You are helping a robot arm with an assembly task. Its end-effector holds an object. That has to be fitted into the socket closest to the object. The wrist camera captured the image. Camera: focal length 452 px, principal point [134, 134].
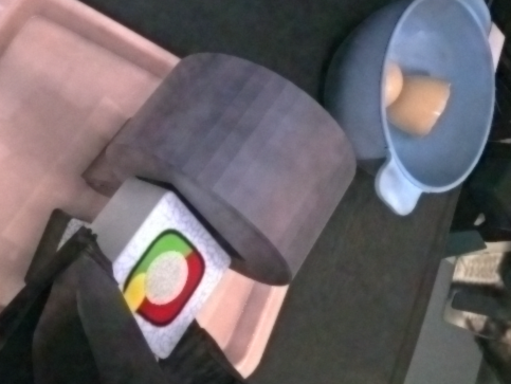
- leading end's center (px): [182, 216]
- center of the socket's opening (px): [189, 217]
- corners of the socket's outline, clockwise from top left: [134, 175], [171, 183], [247, 262], [204, 245]
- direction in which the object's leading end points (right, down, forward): [0.61, -0.74, 0.29]
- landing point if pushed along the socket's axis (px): [184, 213]
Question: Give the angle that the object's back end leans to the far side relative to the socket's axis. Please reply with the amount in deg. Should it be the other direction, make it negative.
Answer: 0.7
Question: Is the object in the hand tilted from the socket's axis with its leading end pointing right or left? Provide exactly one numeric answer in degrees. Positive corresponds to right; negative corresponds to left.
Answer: 0.1
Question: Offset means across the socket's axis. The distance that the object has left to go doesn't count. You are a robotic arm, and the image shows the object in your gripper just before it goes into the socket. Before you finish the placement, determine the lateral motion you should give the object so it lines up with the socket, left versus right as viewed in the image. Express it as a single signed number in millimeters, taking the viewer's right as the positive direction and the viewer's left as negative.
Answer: +2 mm
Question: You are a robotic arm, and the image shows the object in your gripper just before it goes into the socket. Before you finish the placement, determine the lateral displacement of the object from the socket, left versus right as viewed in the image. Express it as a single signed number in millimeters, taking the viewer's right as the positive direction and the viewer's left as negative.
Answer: -2 mm
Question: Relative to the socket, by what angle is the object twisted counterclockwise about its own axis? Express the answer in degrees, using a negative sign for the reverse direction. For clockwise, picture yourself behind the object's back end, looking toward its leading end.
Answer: -7.5
